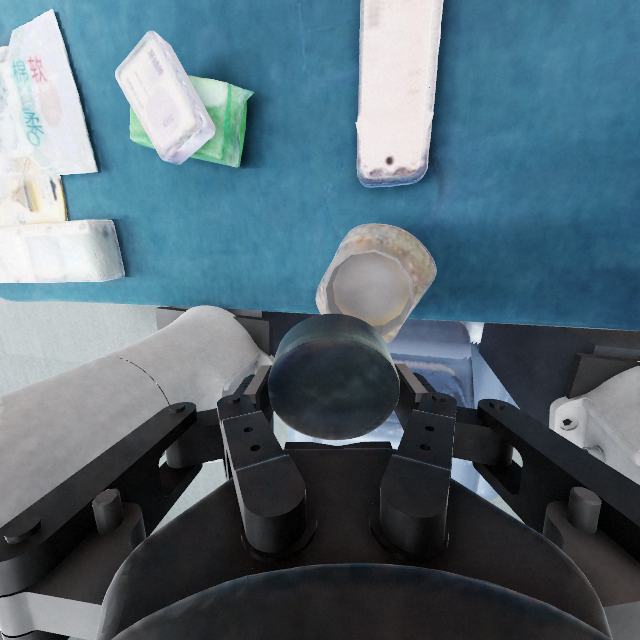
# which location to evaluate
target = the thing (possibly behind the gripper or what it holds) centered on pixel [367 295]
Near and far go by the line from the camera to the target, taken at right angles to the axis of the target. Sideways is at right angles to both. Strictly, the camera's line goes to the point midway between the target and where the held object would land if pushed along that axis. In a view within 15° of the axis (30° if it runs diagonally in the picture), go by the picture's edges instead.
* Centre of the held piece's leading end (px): [332, 364]
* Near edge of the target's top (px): [389, 254]
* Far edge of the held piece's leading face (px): [310, 403]
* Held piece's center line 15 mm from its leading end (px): [333, 382]
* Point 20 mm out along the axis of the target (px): [363, 301]
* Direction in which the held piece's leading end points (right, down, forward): [0.02, -0.45, 0.89]
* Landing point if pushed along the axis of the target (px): [344, 342]
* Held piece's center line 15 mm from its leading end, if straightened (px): [326, 376]
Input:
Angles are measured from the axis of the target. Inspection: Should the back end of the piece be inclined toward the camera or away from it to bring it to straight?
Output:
The back end should be inclined 5° toward the camera.
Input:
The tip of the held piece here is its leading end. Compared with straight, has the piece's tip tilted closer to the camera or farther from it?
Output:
Closer to the camera.
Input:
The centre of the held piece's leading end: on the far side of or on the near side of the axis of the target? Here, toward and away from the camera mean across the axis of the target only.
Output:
Far side
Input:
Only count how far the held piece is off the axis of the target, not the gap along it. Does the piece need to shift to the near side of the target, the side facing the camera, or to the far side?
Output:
near
